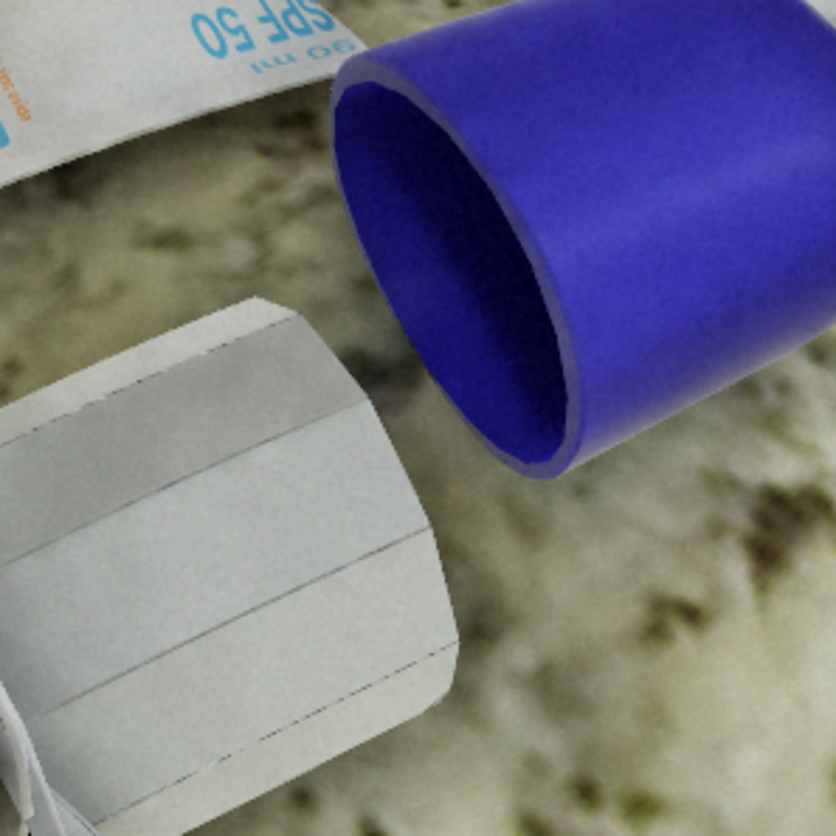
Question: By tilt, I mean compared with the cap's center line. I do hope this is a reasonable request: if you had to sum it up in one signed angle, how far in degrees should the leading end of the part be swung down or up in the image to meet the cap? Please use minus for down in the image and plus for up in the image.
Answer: +3°
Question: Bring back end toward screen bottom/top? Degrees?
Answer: Toward screen bottom, 3°
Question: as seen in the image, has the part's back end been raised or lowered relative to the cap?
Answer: it's been raised.
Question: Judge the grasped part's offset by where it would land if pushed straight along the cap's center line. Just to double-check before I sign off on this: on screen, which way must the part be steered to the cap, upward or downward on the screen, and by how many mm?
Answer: Upward, 12 mm
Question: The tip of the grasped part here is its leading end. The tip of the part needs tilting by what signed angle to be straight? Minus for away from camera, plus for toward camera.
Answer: +7°
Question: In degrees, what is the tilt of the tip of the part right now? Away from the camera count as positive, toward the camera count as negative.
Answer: +7°
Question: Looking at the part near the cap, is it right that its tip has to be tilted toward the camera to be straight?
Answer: Yes
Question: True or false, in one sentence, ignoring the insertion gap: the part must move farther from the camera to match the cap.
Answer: True, it must move farther from the camera.
